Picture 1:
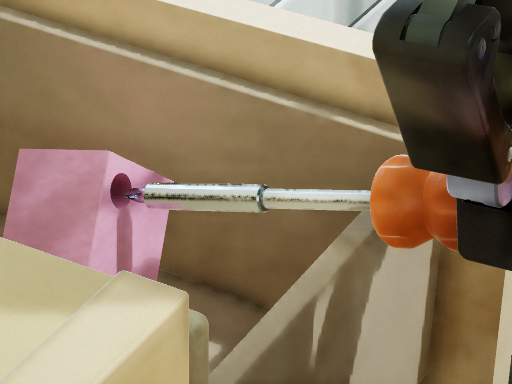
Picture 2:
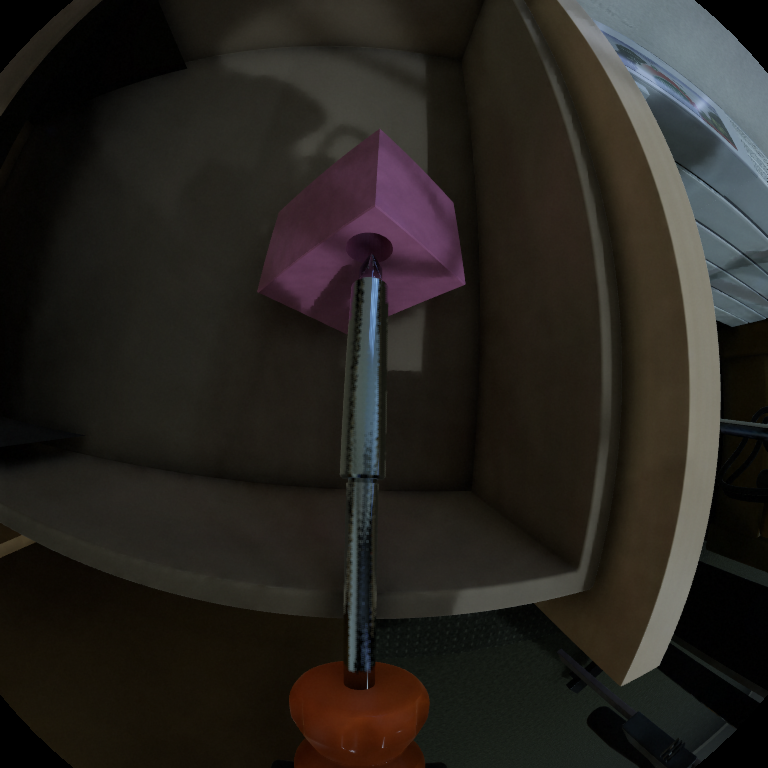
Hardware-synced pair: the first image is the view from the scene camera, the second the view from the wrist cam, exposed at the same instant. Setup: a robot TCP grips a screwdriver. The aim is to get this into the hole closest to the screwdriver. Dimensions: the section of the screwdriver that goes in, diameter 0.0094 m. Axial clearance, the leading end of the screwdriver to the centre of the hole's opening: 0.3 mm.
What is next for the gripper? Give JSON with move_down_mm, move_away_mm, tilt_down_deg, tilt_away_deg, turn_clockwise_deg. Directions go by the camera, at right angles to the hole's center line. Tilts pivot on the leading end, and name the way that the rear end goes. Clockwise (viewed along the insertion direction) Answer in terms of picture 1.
{"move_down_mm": -1.4, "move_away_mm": -1.7, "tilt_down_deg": 1, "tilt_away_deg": 0, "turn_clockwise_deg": 0}
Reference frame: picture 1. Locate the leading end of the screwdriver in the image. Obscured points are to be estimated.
(124, 195)
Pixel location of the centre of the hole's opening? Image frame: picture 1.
(121, 191)
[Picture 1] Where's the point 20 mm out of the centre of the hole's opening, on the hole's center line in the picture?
(168, 192)
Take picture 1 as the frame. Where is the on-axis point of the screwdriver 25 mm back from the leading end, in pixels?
(183, 196)
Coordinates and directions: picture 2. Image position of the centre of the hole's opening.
(369, 248)
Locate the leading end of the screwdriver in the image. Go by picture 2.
(371, 254)
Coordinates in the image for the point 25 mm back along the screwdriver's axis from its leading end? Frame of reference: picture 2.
(367, 335)
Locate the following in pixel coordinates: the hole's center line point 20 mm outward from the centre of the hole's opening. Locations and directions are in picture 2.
(365, 311)
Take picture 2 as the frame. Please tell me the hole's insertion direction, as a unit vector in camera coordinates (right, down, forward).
[0.02, -0.94, 0.33]
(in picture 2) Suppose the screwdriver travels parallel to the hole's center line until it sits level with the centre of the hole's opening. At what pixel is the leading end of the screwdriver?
(371, 254)
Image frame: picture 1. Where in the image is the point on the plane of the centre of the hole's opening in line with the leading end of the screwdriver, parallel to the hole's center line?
(123, 195)
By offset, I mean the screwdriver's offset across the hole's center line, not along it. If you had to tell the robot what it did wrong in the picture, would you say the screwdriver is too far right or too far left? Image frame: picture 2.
I'd say it's too far right.
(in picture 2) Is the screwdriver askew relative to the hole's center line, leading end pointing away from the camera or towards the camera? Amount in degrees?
1° away
